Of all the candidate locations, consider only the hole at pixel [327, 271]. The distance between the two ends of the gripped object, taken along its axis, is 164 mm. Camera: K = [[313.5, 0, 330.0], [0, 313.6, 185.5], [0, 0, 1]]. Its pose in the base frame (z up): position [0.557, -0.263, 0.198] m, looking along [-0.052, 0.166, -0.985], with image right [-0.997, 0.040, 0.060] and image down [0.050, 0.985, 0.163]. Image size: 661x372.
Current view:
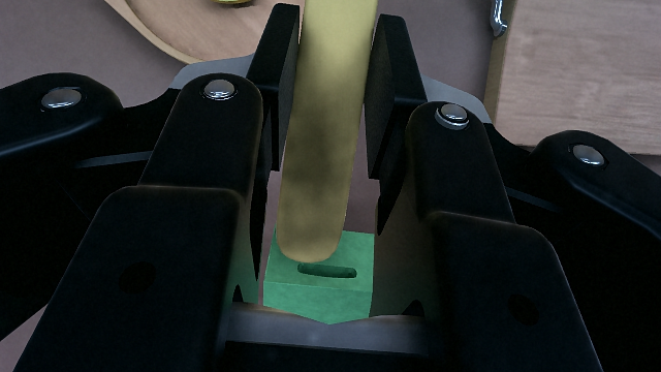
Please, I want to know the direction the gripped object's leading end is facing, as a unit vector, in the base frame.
[0.16, 0.89, -0.43]
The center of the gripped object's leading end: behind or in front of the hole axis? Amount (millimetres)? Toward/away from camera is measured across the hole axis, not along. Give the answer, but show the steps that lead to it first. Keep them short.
Leading end at [304, 260], hole at [327, 271]
Gap along the axis ≈ 8.9 mm
Pushed straight in, it lands at [302, 273]
Its miss has a component of 7.1 px toward the viewer
Scale that way ≈ 2.05 px/mm
Offset = 7.1 / 2.05 = 3.5 mm
=> in front, 3.5 mm
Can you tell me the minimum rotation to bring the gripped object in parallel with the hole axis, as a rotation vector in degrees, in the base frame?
[-6, 1, 0]
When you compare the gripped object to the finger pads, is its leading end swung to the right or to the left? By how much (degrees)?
left, 1°
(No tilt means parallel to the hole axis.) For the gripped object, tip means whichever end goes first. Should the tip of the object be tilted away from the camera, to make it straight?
Yes
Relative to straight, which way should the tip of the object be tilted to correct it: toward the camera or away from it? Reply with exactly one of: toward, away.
away
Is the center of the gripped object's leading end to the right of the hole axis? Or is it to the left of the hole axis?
left
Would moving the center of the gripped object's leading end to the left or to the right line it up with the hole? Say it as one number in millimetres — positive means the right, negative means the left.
10.0
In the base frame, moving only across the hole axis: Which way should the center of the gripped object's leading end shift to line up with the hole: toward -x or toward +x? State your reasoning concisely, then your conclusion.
Move to the right ≈ 10.0 mm, along [-0.97, 0.24, 0.10]
Move away from the viewer ≈ 3.5 mm, along [-0.21, -0.49, -0.85]
x: 10.0 × -0.97 + 3.5 × -0.21 = -10.4 mm
=> -x
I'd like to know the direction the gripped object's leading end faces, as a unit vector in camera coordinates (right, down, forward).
[-0.15, 0.81, 0.57]
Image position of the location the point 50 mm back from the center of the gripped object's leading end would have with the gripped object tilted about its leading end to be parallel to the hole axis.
[320, 159]
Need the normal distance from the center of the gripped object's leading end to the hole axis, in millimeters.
10.6 mm
